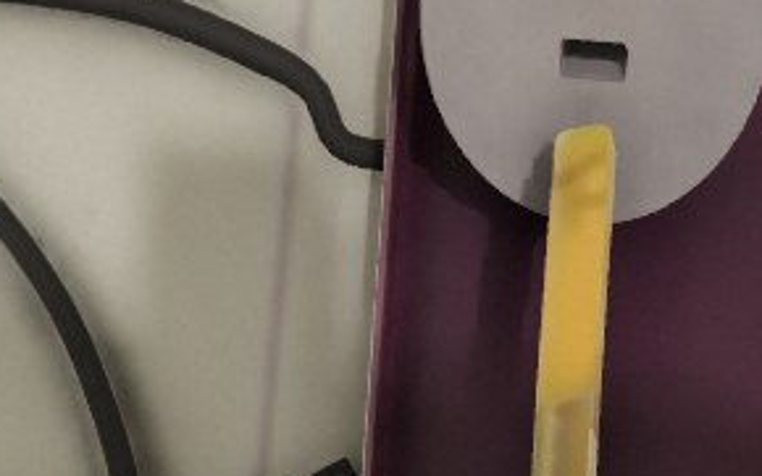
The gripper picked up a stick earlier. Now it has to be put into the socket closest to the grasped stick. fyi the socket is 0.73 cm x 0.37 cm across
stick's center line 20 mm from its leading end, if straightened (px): (574, 283)
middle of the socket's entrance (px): (593, 61)

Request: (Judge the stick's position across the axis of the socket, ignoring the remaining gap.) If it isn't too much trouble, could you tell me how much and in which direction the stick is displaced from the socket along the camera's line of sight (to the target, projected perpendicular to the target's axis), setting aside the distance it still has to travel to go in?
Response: 4 mm away from the camera

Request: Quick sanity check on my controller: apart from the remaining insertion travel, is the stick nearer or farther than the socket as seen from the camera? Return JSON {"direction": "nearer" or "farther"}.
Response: {"direction": "farther"}
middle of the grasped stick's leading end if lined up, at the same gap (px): (590, 94)
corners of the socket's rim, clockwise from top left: (560, 37), (629, 43), (625, 83), (559, 77)

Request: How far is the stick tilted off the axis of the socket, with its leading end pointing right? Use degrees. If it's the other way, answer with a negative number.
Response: -1
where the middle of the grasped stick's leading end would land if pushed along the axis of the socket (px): (587, 104)

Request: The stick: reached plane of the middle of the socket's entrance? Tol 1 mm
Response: no

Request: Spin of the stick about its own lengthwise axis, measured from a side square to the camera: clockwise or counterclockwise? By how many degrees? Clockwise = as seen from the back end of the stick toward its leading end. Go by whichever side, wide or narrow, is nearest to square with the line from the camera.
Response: 17° counterclockwise

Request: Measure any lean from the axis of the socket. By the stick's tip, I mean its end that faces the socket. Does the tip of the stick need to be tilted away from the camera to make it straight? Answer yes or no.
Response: yes

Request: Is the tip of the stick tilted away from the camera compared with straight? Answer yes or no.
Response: no

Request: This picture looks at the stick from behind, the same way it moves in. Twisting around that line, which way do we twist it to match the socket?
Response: Clockwise.
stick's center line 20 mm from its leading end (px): (577, 288)
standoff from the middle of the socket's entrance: 5 mm
